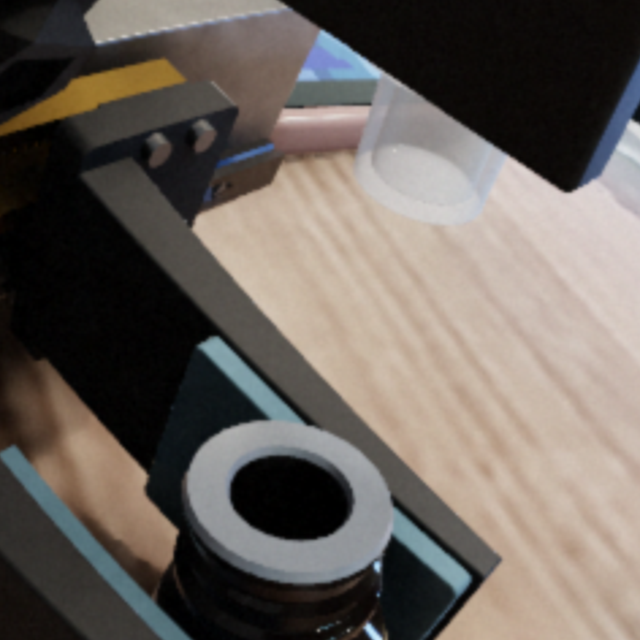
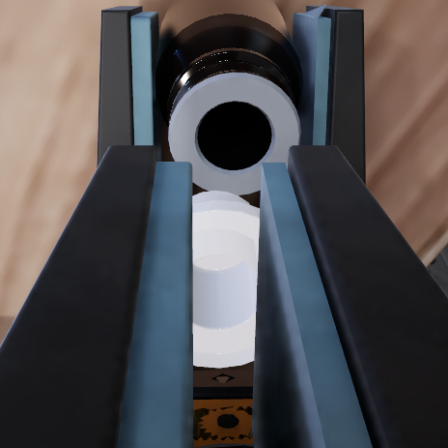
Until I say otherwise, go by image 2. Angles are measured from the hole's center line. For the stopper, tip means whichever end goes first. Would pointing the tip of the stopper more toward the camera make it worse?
No

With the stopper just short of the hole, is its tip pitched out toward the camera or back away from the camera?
Back away from the camera

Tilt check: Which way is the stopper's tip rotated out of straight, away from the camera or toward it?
The tip is rotated 4° away from the camera.

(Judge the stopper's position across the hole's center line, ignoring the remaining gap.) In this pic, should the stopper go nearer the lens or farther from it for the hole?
Farther

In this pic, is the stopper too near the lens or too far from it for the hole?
Too near

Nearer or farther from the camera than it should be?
nearer

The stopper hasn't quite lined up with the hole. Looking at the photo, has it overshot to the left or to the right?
It has overshot to the left.

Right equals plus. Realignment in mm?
4 mm
